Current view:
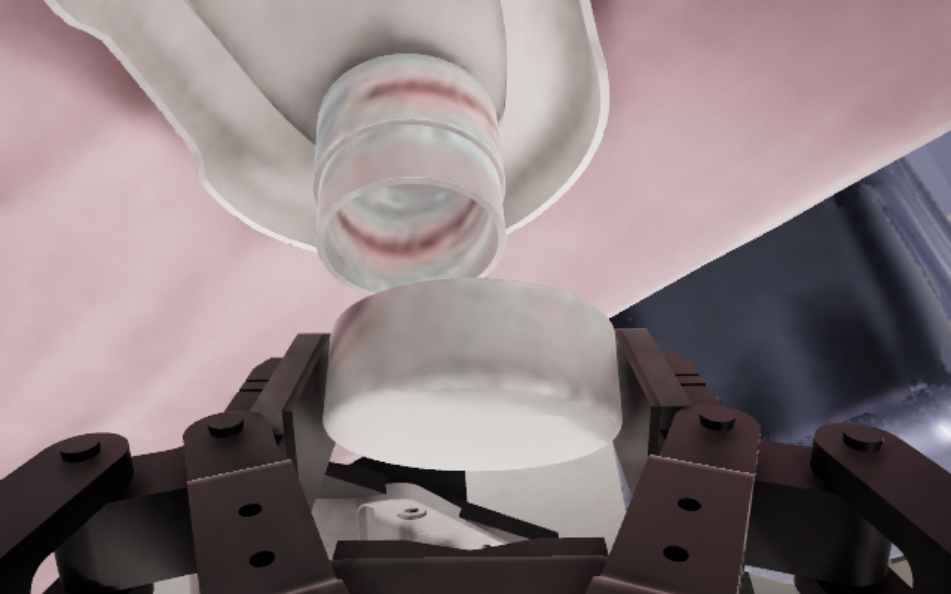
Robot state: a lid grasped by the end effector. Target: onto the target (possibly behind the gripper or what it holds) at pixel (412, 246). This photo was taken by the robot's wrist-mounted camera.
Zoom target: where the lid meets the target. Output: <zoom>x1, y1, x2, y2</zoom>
<zoom>230, 0, 770, 540</zoom>
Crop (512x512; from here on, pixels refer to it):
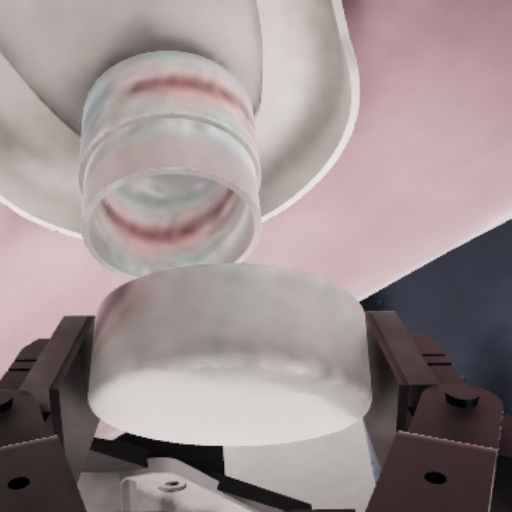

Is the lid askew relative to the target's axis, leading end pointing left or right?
Right

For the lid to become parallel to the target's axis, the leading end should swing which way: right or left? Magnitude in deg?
Left, 4°

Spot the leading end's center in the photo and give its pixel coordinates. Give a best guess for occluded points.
[230, 324]

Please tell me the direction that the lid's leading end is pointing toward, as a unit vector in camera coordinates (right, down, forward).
[0.00, -0.89, 0.45]

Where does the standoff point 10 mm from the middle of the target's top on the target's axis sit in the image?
[173, 264]

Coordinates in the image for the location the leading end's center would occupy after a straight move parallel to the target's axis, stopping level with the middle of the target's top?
[218, 195]

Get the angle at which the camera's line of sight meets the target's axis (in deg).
50°

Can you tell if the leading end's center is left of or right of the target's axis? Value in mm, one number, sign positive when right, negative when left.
12

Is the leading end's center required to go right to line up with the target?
No

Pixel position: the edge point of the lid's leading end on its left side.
[97, 323]

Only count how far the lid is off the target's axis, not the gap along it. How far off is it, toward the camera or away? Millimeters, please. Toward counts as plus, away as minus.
+13 mm

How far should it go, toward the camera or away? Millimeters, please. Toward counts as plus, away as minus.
-13 mm

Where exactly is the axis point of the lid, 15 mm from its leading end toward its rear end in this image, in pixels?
[230, 393]

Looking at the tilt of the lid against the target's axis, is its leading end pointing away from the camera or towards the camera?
Towards

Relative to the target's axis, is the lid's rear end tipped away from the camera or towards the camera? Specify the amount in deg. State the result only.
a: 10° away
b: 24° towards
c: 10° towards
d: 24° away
a

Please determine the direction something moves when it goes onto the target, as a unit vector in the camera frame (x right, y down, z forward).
[-0.08, -0.80, 0.59]

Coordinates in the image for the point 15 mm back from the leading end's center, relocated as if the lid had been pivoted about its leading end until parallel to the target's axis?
[235, 388]

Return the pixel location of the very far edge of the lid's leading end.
[230, 369]

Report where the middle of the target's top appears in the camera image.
[172, 233]

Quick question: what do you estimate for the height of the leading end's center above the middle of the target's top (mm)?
37 mm
